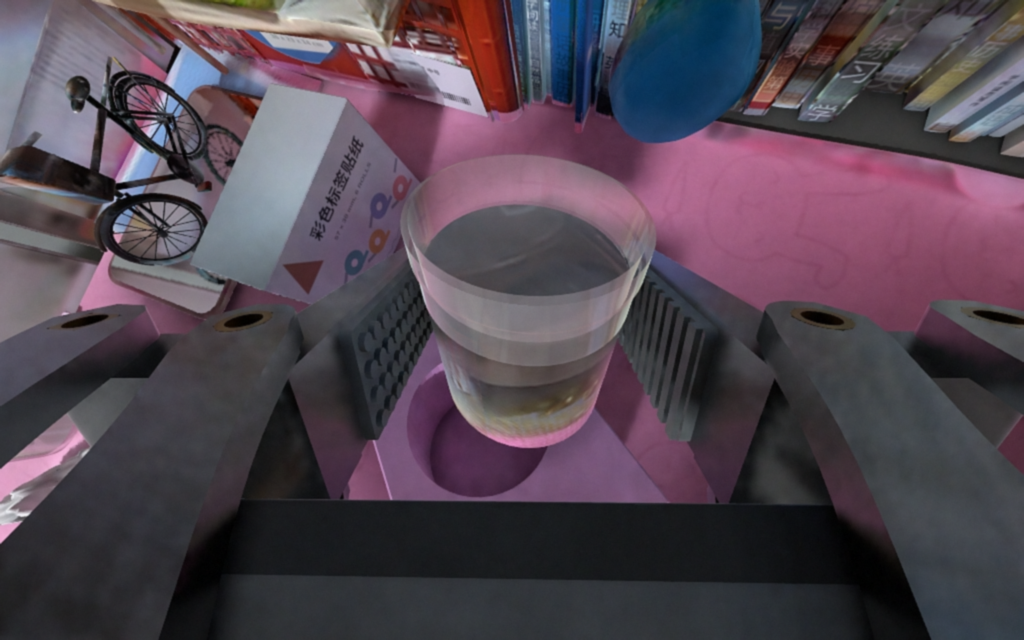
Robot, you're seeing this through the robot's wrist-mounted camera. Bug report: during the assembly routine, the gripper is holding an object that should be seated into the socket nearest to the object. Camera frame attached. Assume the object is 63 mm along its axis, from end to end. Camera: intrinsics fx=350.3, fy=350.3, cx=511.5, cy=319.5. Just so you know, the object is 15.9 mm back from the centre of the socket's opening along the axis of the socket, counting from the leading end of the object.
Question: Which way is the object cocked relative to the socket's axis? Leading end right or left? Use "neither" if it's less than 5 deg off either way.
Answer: neither

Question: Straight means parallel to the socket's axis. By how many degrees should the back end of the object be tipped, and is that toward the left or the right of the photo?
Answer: 3°, toward the left.

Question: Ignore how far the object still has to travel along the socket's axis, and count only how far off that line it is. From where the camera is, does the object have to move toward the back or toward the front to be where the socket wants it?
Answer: front

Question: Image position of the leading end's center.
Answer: (521,371)

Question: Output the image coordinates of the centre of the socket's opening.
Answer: (478,414)

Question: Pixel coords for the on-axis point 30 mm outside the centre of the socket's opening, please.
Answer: (464,370)

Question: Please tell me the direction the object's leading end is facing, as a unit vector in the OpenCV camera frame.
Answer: [0.01, 0.66, 0.75]

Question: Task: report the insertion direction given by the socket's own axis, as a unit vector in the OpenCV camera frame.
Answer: [0.06, 0.65, 0.76]

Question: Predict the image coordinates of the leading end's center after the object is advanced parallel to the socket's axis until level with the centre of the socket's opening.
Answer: (523,394)

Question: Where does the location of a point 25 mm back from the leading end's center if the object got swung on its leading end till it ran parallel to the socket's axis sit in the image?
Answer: (517,326)

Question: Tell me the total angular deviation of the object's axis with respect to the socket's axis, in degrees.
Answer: 3
